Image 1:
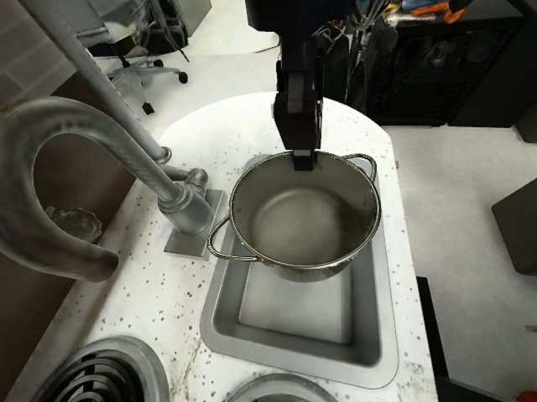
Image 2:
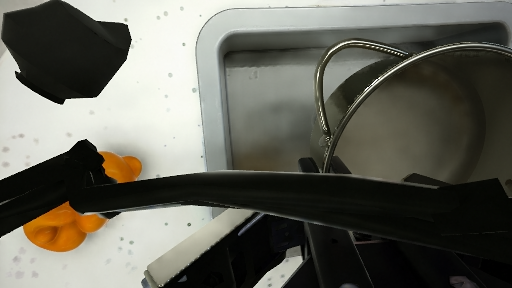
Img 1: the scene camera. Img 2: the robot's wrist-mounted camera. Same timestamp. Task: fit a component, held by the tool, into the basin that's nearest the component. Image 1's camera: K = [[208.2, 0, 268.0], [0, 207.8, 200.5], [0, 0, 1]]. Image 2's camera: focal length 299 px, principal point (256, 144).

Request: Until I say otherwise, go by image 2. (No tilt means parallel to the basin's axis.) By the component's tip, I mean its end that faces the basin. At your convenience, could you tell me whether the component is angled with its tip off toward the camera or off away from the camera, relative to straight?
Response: Away
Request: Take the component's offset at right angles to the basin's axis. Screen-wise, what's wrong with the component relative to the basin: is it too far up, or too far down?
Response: It's too far up on the screen.
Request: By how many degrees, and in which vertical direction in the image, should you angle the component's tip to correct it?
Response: 5.0° down
